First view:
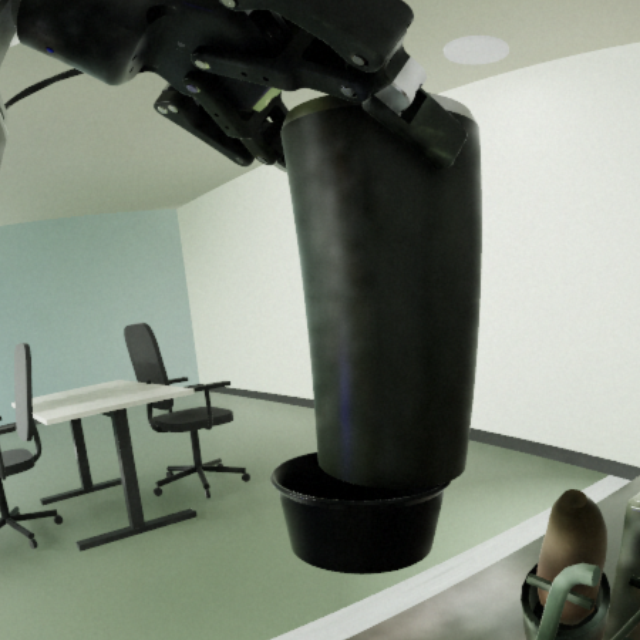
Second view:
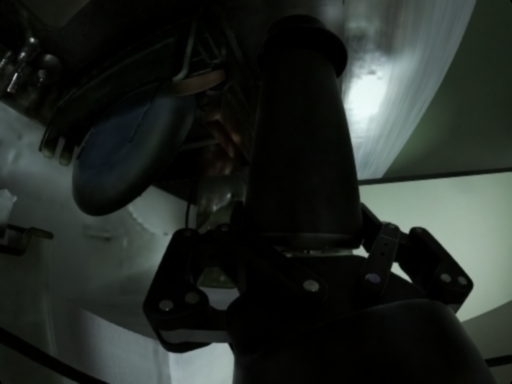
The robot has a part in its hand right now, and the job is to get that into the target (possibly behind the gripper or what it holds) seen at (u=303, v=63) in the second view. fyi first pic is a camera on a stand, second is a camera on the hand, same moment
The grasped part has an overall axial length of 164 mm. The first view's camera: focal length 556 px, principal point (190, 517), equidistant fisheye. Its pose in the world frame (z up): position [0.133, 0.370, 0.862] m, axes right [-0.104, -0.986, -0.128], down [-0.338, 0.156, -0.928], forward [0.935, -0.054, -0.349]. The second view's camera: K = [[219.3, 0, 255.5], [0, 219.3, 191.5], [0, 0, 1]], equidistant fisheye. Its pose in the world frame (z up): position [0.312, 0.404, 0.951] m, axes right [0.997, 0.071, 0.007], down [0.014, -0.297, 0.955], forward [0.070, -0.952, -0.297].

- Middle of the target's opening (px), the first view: (361, 471)
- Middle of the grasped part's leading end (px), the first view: (391, 461)
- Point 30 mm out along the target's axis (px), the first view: (358, 408)
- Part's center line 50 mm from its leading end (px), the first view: (391, 355)
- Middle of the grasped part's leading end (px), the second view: (298, 76)
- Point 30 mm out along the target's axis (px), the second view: (307, 84)
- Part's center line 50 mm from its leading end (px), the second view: (301, 115)
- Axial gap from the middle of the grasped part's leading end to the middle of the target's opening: 3.3 mm
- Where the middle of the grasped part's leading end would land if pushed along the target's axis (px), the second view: (298, 74)
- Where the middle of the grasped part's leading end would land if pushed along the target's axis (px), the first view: (392, 467)
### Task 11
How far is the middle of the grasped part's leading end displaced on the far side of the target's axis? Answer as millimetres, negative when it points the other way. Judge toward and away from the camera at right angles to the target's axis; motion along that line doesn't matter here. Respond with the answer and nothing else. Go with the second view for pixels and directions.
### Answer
14.1
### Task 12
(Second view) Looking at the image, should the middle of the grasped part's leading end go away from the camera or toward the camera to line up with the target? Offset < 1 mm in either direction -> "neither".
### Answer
Toward
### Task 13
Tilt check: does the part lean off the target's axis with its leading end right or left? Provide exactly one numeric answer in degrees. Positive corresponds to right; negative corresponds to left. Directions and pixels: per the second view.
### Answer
4
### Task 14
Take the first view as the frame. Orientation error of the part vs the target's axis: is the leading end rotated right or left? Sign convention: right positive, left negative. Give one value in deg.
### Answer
-2
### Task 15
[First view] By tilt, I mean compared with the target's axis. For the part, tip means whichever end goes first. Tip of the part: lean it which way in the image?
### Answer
Right
